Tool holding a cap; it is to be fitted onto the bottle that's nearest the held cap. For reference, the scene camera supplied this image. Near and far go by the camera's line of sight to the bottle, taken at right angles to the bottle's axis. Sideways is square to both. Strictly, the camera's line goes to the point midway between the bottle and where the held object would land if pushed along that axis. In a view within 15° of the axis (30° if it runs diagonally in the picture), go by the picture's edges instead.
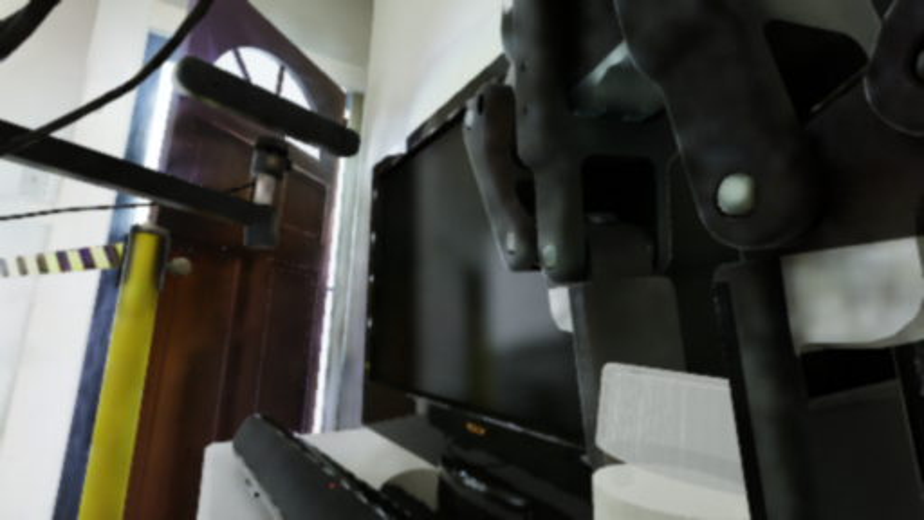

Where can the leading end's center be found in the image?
x=693, y=463

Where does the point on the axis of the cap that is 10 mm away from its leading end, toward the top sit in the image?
x=695, y=397

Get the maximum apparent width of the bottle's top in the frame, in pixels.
175

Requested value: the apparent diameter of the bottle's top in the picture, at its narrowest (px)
48

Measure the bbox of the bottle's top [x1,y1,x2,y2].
[592, 463, 764, 519]

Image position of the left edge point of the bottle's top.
x=592, y=473

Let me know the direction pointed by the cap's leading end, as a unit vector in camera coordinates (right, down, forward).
[-0.14, 0.97, -0.19]

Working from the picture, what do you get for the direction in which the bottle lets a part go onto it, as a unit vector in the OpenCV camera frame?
[-0.02, 0.98, -0.18]

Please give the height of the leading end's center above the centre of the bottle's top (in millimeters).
3.9

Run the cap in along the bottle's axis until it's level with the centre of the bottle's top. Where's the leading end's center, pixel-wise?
x=695, y=490

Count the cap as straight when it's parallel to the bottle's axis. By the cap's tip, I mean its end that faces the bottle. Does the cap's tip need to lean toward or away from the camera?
It needs to lean away from the camera.

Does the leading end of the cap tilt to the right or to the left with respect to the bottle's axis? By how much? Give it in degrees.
6° left

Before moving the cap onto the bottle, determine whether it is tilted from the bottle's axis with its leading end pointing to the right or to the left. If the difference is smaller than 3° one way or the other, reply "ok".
left

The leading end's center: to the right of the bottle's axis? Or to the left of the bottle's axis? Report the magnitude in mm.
3.3 mm right

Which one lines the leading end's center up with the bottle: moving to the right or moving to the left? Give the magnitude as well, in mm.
3.3 mm left

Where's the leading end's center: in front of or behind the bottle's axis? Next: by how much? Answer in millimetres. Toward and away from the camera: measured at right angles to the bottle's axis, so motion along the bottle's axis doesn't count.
0.3 mm in front
